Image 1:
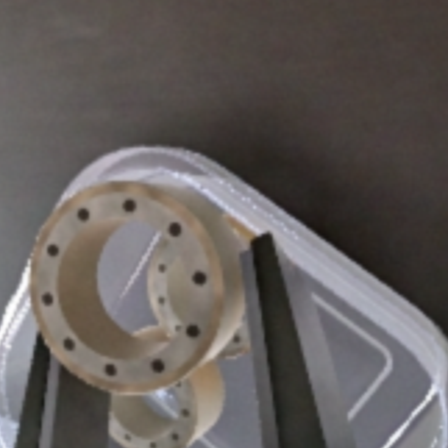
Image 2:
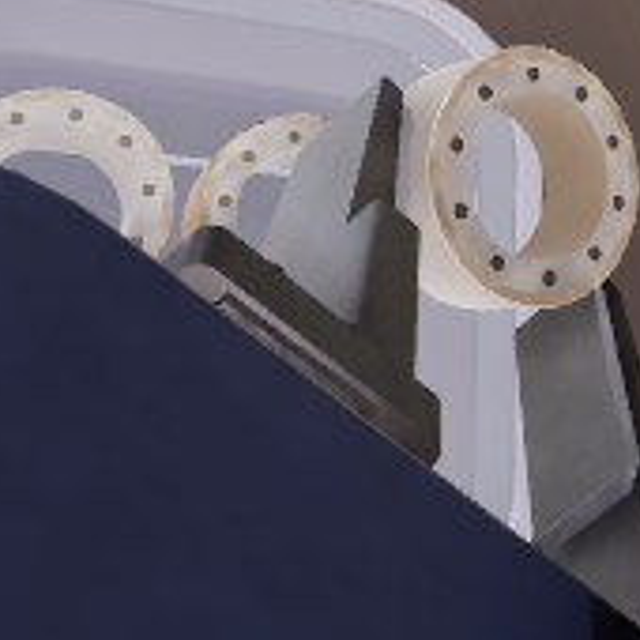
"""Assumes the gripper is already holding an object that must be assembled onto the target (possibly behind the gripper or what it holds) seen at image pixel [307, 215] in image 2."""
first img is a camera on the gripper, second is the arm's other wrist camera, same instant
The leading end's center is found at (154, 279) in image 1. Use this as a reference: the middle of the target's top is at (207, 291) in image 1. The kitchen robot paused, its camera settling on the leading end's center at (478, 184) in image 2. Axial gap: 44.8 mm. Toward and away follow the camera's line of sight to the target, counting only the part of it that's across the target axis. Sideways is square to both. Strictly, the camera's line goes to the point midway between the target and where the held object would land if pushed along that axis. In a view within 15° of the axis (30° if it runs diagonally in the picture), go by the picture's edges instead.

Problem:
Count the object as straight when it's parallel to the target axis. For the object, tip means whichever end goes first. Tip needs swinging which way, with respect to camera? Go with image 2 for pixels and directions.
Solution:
Away from the camera.

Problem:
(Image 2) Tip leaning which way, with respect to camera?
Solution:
Toward the camera.

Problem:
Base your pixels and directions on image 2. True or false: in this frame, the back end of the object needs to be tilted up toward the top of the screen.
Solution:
True

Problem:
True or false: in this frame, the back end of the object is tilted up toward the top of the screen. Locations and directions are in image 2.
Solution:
False

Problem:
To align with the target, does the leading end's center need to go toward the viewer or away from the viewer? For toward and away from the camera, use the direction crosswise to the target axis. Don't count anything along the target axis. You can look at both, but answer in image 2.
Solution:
Toward

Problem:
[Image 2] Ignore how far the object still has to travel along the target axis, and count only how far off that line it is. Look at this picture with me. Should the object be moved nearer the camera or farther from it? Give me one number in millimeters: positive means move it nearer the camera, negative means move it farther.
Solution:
+13 mm

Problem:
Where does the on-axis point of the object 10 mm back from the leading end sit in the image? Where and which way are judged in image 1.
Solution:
(136, 285)

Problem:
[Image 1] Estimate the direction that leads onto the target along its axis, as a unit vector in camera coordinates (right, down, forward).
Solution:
[0.48, -0.01, 0.88]

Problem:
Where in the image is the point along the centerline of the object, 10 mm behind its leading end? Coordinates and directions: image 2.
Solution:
(512, 179)

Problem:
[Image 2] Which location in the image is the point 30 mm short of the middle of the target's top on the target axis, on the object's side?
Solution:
(354, 184)

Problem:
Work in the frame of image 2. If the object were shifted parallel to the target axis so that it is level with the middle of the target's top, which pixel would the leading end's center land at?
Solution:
(390, 230)

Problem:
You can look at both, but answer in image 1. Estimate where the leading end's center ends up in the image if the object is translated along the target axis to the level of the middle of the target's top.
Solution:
(241, 247)
